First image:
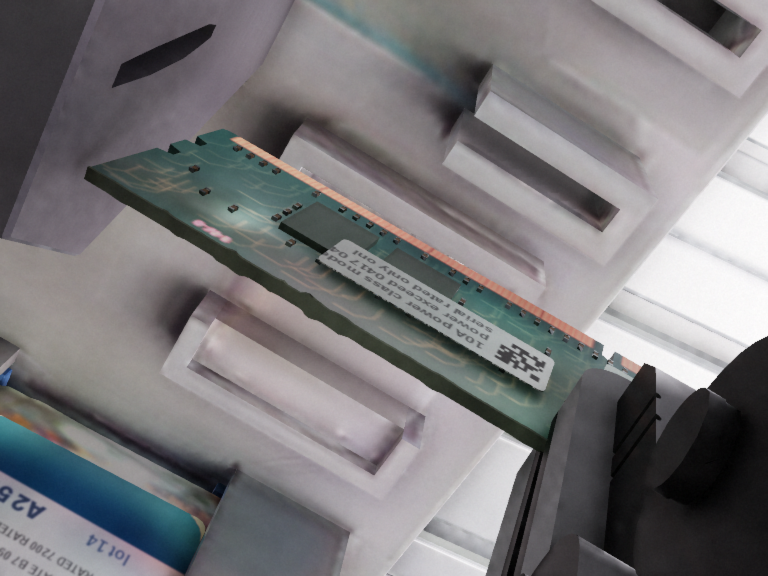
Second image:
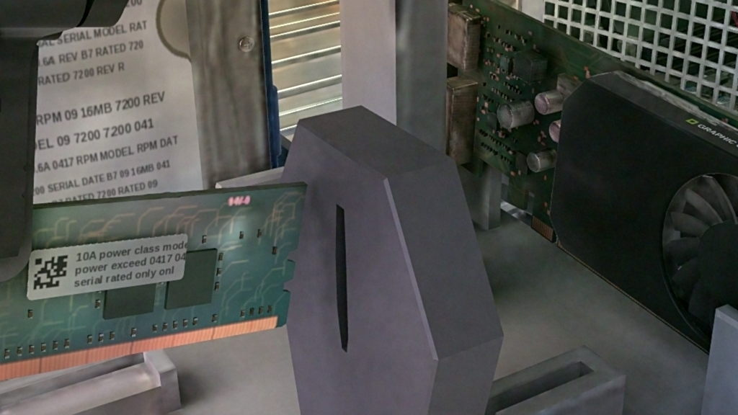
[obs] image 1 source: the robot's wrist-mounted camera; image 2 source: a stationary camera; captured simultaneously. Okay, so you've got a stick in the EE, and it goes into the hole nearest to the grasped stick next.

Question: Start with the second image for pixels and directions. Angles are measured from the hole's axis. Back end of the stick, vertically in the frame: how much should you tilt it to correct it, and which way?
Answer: 7°, down
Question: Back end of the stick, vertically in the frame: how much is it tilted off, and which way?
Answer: 7°, up
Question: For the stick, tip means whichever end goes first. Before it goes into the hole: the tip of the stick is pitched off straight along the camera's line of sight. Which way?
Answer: Away from the lens
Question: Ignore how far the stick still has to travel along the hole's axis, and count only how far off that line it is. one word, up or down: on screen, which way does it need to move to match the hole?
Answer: down
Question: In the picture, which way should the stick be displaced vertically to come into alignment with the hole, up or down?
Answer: Down
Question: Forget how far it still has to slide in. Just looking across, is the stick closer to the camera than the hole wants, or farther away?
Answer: farther away
